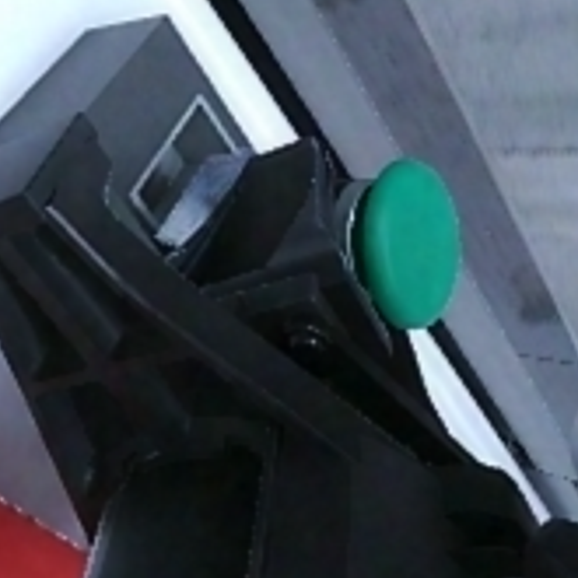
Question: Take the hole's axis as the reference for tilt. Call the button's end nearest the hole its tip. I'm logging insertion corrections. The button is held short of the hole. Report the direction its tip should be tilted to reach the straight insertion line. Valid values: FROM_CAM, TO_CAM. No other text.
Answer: TO_CAM
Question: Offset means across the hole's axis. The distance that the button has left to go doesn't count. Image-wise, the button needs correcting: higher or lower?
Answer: Higher
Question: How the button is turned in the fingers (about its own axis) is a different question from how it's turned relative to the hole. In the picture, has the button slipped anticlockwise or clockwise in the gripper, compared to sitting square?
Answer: anticlockwise
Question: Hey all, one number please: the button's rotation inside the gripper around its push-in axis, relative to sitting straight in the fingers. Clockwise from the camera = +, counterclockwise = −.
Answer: -6°
